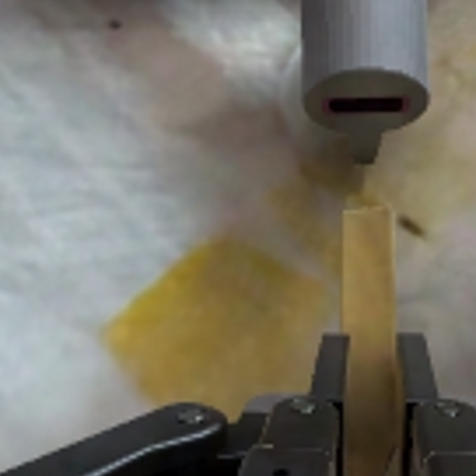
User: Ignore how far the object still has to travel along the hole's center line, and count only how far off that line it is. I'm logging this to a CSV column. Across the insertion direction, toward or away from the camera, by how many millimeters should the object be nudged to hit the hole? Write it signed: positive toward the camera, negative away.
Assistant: 9.4
